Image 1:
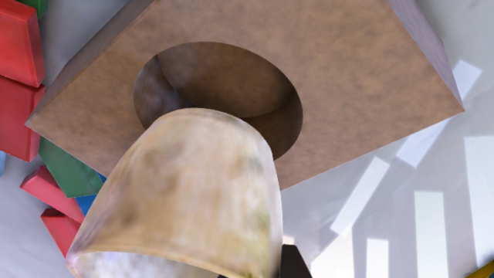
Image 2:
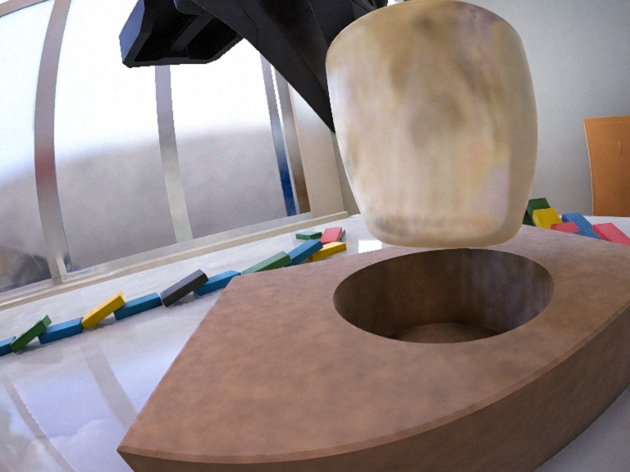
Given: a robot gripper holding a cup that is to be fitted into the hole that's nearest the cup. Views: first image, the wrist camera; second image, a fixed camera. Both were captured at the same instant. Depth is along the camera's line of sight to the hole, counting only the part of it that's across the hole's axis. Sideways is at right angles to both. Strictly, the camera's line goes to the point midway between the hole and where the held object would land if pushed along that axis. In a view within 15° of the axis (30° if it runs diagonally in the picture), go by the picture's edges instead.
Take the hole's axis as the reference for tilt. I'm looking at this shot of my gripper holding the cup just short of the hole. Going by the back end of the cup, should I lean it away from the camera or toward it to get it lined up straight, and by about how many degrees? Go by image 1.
Toward the camera, 9°
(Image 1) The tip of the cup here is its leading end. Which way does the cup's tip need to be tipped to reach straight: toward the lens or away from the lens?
Away from the lens, by 9°.
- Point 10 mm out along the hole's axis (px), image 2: (441,242)
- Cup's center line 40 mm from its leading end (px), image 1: (181,256)
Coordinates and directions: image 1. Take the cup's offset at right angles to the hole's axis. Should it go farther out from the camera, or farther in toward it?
Farther in toward the camera, 3.1 mm.
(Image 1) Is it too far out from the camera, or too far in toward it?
Too far out from the camera, 3.1 mm.
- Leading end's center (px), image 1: (212,140)
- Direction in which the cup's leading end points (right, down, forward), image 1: [0.18, -0.80, 0.57]
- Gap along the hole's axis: 9.4 mm
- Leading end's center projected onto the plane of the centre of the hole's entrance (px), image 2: (445,274)
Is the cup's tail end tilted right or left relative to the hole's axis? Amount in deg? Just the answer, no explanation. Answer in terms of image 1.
Left, 1 deg
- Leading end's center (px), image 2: (443,241)
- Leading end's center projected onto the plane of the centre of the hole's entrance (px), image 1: (217,121)
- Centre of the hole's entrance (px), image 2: (443,279)
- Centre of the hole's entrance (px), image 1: (217,114)
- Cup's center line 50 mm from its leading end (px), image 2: (426,64)
